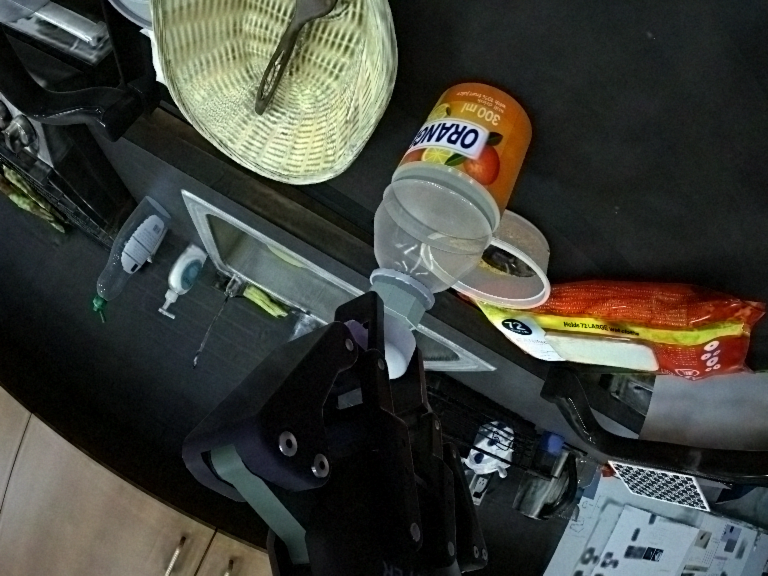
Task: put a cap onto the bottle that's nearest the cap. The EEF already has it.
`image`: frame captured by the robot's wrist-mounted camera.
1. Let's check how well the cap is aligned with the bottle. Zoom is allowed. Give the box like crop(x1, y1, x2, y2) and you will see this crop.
crop(310, 260, 440, 390)
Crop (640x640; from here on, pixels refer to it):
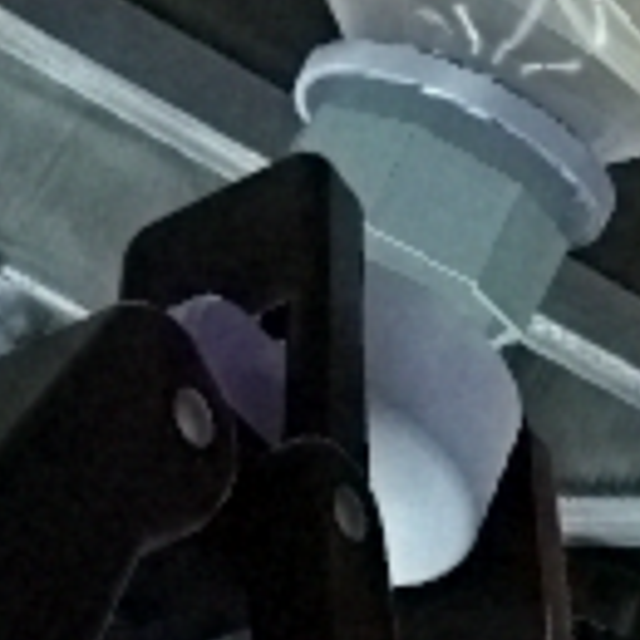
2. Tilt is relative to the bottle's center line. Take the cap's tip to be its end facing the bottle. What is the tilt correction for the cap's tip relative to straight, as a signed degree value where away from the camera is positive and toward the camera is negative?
-22.8°
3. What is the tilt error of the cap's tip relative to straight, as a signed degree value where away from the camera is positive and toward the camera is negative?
+22.8°
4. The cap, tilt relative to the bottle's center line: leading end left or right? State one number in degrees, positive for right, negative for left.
-0.7
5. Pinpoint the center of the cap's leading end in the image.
(347, 367)
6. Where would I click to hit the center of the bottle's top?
(385, 280)
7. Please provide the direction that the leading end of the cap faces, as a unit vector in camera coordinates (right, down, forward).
[0.35, -0.68, 0.65]
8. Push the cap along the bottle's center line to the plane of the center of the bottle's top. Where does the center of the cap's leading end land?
(389, 282)
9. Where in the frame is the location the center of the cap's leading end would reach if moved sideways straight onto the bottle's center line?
(343, 365)
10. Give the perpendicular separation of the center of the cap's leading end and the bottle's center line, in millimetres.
0.4 mm
